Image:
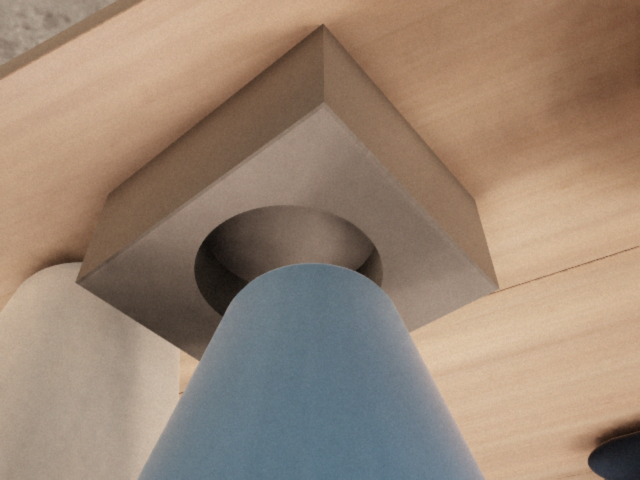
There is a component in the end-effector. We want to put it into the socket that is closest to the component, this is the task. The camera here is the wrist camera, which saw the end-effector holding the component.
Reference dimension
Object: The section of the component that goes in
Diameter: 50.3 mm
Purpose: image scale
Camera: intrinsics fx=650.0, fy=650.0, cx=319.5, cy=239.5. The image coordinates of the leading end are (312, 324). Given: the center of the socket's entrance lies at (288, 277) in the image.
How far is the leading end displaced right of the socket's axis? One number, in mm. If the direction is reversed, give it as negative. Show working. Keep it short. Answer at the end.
Leading end at (312, 324), socket at (288, 277)
Gap along the axis ≈ 19.3 mm
Pushed straight in, it lands at (312, 268)
Its miss has a component of 23.3 px right
Scale that way ≈ 3.72 px/mm
Offset = 23.3 / 3.72 = 6.3 mm
So: 6.3
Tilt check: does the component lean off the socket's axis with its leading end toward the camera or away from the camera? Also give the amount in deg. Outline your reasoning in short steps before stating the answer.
If it were straight, the component would be seen about 50° from end-on
It's seen about 45° from end-on
Its back end leans 50 - 45 = 5° toward the camera, so its leading end points away from the camera
So: 5° away
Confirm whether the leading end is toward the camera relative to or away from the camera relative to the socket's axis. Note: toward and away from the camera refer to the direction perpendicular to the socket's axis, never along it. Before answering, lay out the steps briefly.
Leading end at (312, 324), socket at (288, 277)
Gap along the axis ≈ 19.3 mm
Pushed straight in, it lands at (312, 268)
Its miss has a component of 9.1 px toward the camera
Scale that way ≈ 2.59 px/mm
Offset = 9.1 / 2.59 = 3.5 mm
So: toward
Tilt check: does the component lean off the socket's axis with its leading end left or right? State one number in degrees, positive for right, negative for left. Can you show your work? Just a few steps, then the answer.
Leading end at (312, 324)
30 mm back along its center line: (312, 426)
If it were straight, that would be at (311, 434)
The difference has a component of 0.6 px right
At about 4.75 px/mm, that's 0.6 / 4.75 = 0.1 mm
Its back end leans asin(0.1 / 30) = 0° that way
So: 0
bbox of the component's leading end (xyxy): [227, 259, 396, 380]
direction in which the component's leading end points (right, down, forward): [-0.01, -0.61, 0.79]
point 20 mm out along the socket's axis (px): (286, 335)
